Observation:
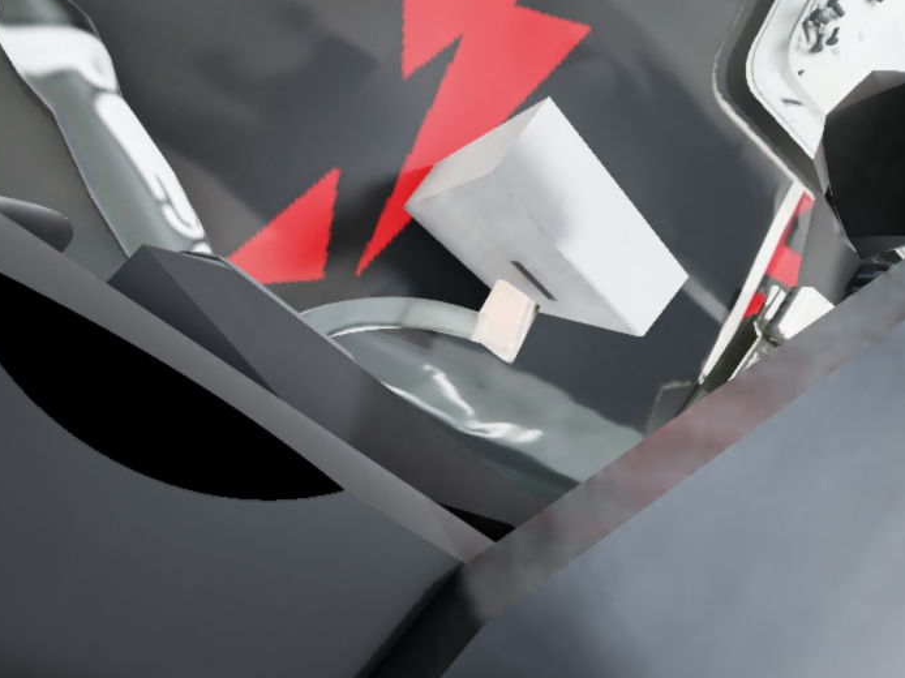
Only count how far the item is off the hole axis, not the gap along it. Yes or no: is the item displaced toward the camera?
No
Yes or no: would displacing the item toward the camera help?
Yes
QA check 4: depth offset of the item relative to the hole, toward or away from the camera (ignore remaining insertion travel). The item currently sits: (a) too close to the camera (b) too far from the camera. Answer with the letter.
b
